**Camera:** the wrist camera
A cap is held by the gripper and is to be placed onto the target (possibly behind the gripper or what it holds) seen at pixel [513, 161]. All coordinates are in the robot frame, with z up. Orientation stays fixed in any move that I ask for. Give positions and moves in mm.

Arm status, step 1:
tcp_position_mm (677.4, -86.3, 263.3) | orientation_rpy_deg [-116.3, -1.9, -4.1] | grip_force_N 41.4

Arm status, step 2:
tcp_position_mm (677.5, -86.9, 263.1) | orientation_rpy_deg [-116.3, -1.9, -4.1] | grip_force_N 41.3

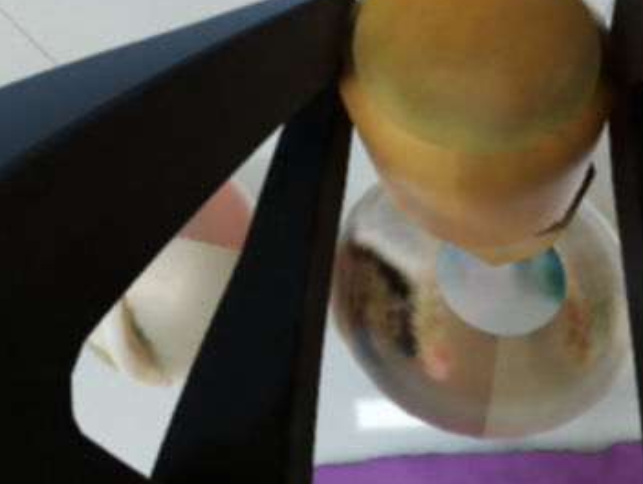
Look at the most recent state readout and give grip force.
41.3 N

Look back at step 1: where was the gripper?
(677.4, -86.3, 263.3)
